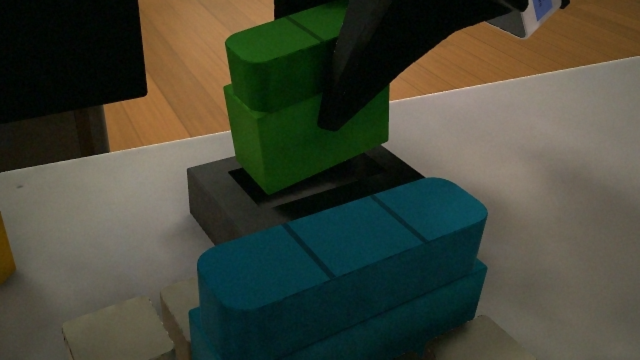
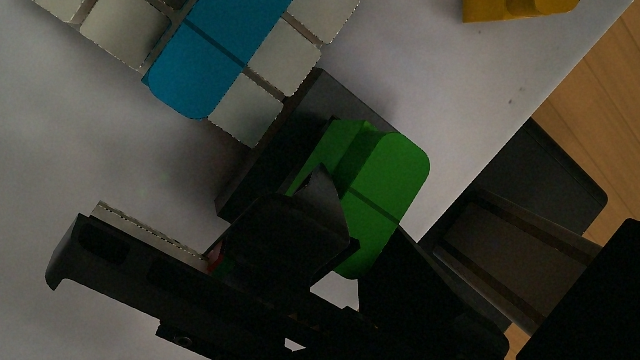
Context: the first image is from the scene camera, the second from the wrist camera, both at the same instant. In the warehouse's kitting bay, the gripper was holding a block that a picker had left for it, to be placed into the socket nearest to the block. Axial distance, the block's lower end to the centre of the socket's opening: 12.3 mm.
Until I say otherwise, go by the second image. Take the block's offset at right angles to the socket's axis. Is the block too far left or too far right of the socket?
left

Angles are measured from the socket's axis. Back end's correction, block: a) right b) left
b

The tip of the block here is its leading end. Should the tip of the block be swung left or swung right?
It should be swung right.

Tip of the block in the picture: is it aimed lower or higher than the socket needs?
lower

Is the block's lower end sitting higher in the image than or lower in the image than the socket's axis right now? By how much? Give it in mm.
Higher, 1 mm

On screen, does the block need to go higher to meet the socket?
No
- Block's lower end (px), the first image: (313, 150)
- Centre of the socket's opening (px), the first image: (308, 171)
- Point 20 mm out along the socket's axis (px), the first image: (311, 132)
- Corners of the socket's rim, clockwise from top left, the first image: (226, 171), (347, 139), (388, 171), (262, 210)
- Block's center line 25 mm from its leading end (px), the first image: (309, 102)
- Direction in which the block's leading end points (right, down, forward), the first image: [0.05, 0.76, 0.64]
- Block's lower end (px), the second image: (323, 185)
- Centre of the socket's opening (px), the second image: (320, 180)
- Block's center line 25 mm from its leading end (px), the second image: (342, 192)
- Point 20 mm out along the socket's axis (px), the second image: (331, 192)
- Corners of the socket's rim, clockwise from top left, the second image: (333, 113), (378, 148), (308, 243), (259, 213)
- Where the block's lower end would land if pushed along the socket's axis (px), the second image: (316, 178)
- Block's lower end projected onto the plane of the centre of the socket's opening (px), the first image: (311, 173)

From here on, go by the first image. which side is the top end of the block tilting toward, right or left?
left
